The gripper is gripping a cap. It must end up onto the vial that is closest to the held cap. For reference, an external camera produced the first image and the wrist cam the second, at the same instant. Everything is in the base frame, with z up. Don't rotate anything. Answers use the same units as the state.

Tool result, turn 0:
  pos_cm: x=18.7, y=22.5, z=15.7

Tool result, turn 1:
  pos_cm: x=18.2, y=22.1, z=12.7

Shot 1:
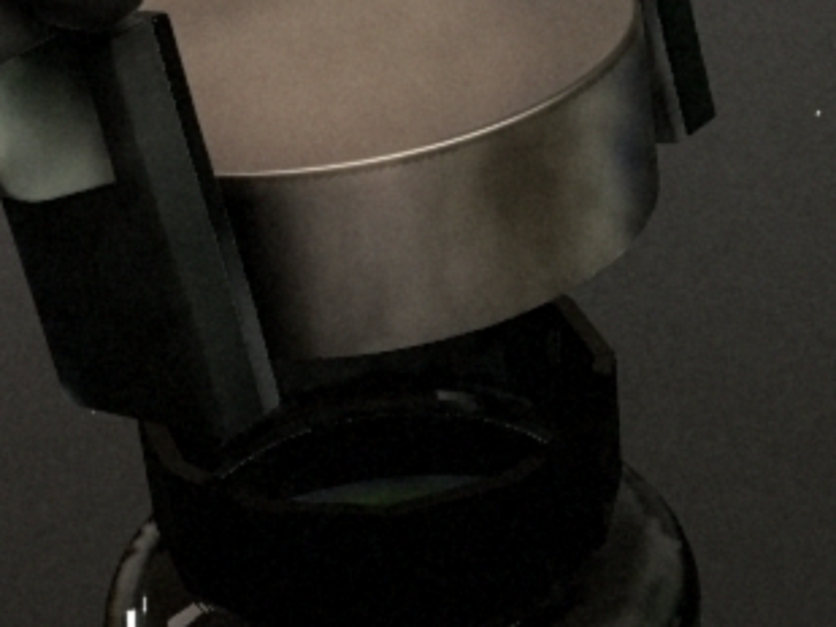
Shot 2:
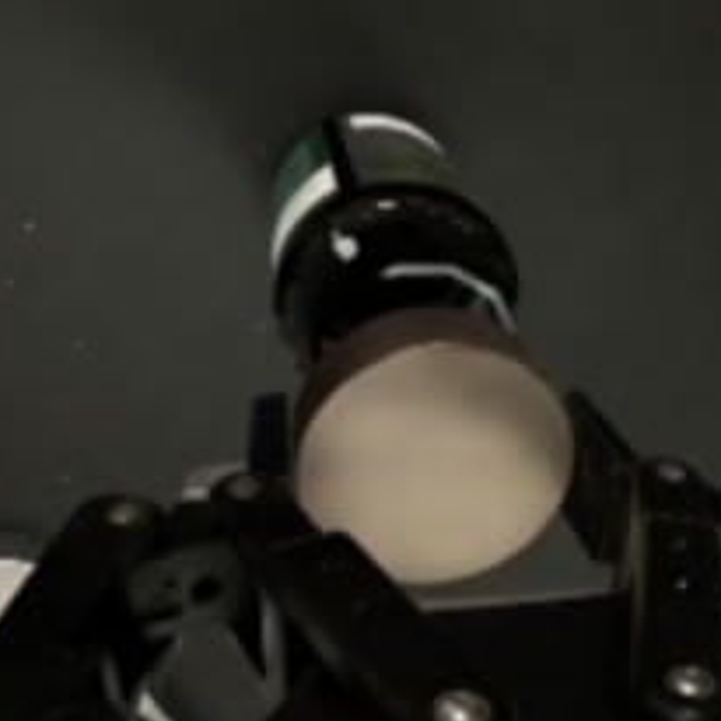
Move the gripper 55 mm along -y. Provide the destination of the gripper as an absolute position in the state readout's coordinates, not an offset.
x=18.2, y=16.6, z=12.7
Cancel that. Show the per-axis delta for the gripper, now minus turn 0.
x=-0.5, y=-0.4, z=-3.0
